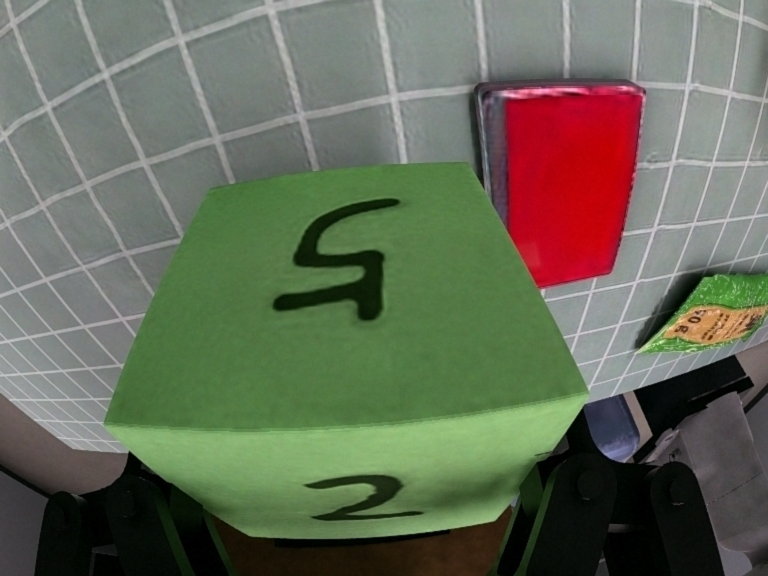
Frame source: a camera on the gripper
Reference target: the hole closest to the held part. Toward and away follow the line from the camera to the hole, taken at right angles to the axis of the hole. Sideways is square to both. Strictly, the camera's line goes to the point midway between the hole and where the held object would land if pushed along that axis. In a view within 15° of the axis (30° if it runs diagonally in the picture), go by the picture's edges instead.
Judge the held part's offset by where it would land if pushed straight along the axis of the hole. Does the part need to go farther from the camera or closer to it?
Farther from the camera, by 11 mm.
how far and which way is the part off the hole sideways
10 mm right
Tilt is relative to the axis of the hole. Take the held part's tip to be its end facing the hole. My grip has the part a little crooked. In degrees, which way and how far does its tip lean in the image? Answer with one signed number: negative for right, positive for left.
5°
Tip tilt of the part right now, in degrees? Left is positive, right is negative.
+5°
